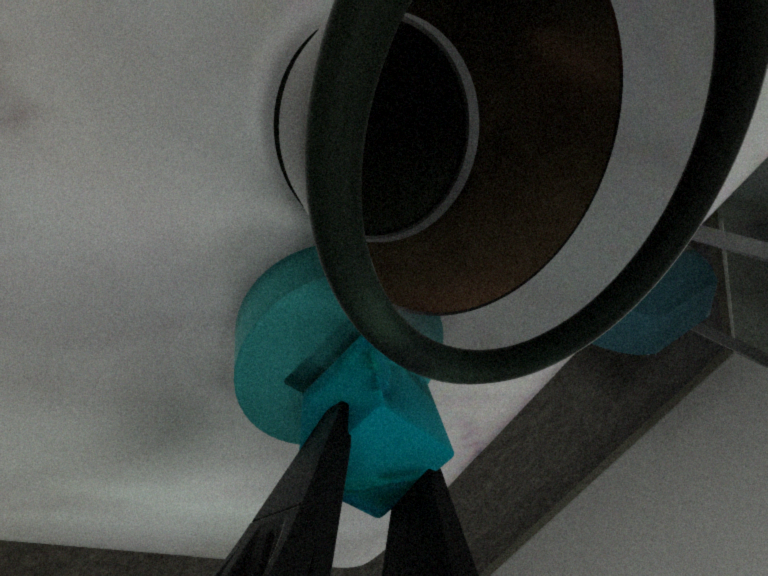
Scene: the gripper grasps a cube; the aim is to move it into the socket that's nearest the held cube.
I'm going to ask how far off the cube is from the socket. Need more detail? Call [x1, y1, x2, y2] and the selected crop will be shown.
[240, 240, 520, 520]
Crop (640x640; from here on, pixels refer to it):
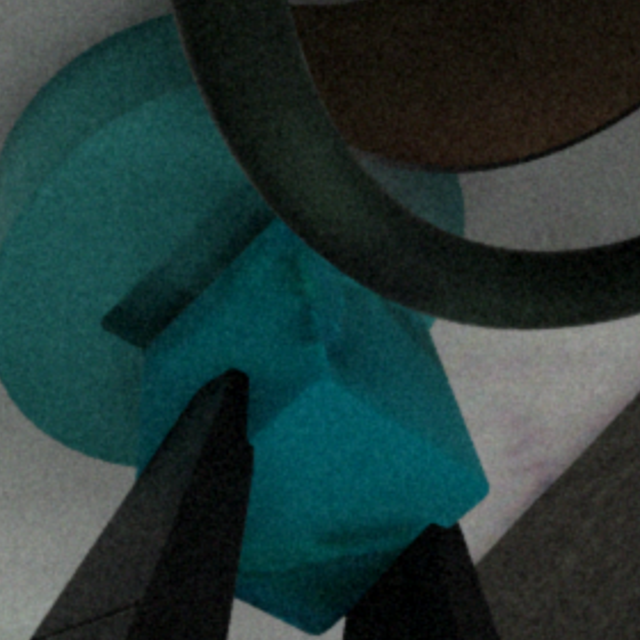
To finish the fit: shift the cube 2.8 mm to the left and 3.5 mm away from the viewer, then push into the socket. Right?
No. That move goes the wrong way. Tilt the cube's back end 8° to the right and 7° away from the viewer, pivoting on its leading end. Turn it 3° clockwise, as seen from its back end. Shift the cube 2.8 mm to the left and 3.5 mm toward the viewer. Then guide it straight in.
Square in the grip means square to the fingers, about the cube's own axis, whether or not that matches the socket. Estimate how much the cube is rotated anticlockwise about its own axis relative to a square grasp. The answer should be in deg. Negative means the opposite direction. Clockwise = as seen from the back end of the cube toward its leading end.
-9
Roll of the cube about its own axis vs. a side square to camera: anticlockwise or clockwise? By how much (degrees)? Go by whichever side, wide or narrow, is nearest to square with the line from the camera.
34° anticlockwise
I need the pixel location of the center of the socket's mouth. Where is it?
(252, 294)
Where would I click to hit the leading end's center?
(285, 330)
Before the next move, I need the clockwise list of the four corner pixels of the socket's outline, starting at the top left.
(90, 321), (265, 158), (393, 271), (243, 407)
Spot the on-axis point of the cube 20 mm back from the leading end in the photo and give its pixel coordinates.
(304, 410)
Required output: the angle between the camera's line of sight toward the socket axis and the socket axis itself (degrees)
43
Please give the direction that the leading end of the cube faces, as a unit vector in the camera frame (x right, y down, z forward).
[-0.20, -0.39, 0.90]
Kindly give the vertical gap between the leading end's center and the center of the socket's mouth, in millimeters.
9.0
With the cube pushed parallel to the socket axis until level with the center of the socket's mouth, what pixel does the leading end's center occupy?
(271, 299)
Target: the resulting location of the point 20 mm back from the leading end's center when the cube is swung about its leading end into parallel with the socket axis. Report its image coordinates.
(323, 413)
